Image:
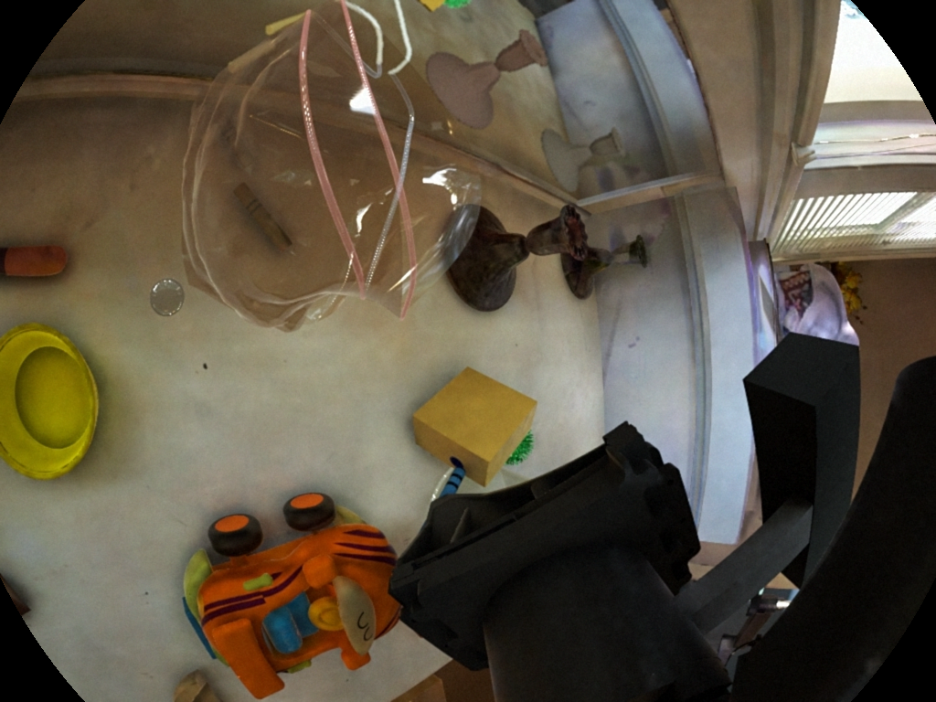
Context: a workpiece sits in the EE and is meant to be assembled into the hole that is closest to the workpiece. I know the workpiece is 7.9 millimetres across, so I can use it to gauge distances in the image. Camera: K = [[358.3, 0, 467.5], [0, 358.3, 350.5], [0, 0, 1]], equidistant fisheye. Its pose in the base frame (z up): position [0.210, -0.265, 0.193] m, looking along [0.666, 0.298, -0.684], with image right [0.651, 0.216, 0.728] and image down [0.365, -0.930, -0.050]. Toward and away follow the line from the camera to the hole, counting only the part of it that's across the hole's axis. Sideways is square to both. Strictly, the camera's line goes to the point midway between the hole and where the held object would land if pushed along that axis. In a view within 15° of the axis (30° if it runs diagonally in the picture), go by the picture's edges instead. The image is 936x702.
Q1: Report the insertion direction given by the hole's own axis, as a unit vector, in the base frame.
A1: [0.63, 0.77, 0.00]
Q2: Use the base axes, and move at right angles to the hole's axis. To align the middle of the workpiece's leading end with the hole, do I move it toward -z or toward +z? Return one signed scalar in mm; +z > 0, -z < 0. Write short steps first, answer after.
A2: Move to the right ≈ -5.0 mm, along [0.59, -0.49, 0.64]
Move further from the camera ≈ -1.3 mm, along [0.50, -0.41, -0.77]
z: -5.0 × 0.64 + -1.3 × -0.77 = -2.2 mm
Answer: -2.2
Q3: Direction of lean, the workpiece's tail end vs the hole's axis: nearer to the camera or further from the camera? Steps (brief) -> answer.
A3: Leading end at (460, 470)
10 mm back along its center line: (454, 481)
If it were straight, that would be at (451, 480)
The difference has a component of 1.5 px nearer to the camera
At about 0.66 px/mm, that's 1.5 / 0.66 = 2.3 mm
Its tail end leans asin(2.3 / 10) = 13° that way, so its leading end points further from the camera
Answer: Nearer
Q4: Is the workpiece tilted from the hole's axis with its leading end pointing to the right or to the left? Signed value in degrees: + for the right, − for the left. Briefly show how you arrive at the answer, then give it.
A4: Leading end at (460, 470)
10 mm back along its center line: (454, 481)
If it were straight, that would be at (451, 480)
The difference has a component of 3.0 px to the right
At about 1.62 px/mm, that's 3.0 / 1.62 = 1.9 mm
Its tail end leans asin(1.9 / 10) = 11° that way, so its leading end points to the left
Answer: -11
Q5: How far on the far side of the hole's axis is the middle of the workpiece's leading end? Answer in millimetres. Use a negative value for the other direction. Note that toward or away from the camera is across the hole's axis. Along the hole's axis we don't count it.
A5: 1.3
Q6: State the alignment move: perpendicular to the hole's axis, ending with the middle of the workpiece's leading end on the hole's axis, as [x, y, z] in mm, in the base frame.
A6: [-3.6, 3.0, -2.3]
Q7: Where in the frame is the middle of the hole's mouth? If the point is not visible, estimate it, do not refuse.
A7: (456, 462)
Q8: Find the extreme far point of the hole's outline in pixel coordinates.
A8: (454, 465)
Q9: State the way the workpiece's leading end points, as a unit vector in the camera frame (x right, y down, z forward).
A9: [0.34, -0.44, 0.83]
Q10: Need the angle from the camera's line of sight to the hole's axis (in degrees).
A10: 63°
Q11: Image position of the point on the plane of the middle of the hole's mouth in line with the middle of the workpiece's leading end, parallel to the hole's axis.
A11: (461, 468)
